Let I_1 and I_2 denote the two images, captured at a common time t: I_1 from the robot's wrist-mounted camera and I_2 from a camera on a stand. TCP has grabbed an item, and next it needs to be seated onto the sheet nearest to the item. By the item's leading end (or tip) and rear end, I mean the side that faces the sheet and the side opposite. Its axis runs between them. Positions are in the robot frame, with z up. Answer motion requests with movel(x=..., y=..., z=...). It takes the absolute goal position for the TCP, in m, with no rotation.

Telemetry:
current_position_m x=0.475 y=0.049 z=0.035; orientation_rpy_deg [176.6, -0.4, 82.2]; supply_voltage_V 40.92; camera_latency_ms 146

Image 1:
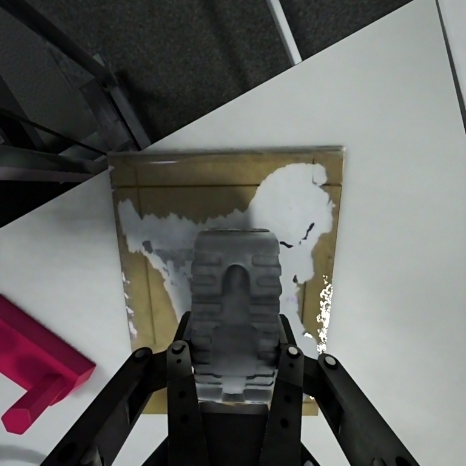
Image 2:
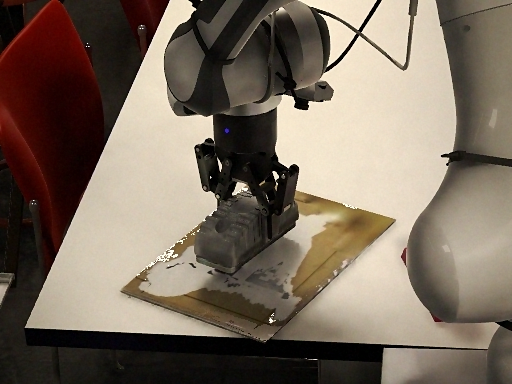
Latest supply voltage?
40.92 V

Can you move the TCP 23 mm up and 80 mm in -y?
movel(x=0.475, y=-0.031, z=0.058)

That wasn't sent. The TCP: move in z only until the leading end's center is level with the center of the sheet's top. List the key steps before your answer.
Now at x=0.475 y=0.049 z=0.035
Move by x=0.000 y=0.000 z=-0.019
x: 0.475 + 0.000 = 0.475
y: 0.049 + 0.000 = 0.049
z: 0.035 - 0.019 = 0.016
Answer: movel(x=0.475, y=0.049, z=0.016)
